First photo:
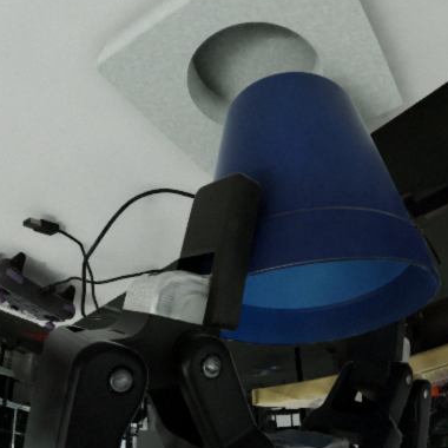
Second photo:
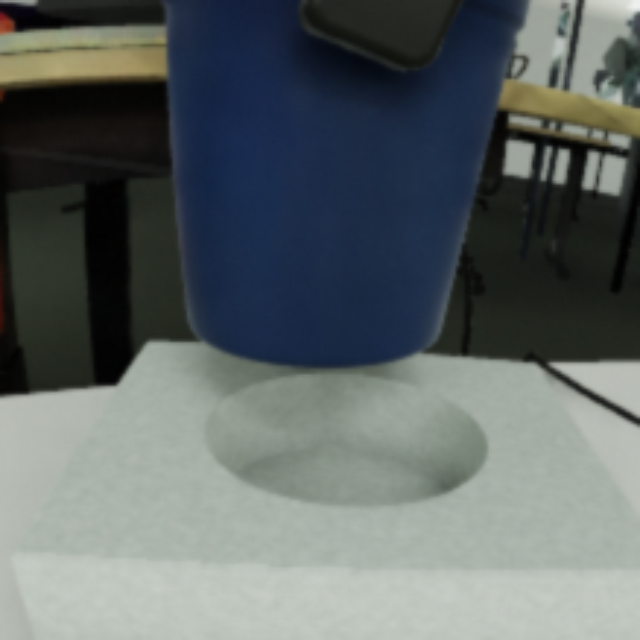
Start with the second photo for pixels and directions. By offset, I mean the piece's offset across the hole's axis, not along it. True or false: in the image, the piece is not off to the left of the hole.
False

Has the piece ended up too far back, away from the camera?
Yes

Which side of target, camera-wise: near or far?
Far.

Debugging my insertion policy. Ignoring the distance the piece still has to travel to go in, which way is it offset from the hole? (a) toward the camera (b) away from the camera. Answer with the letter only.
b
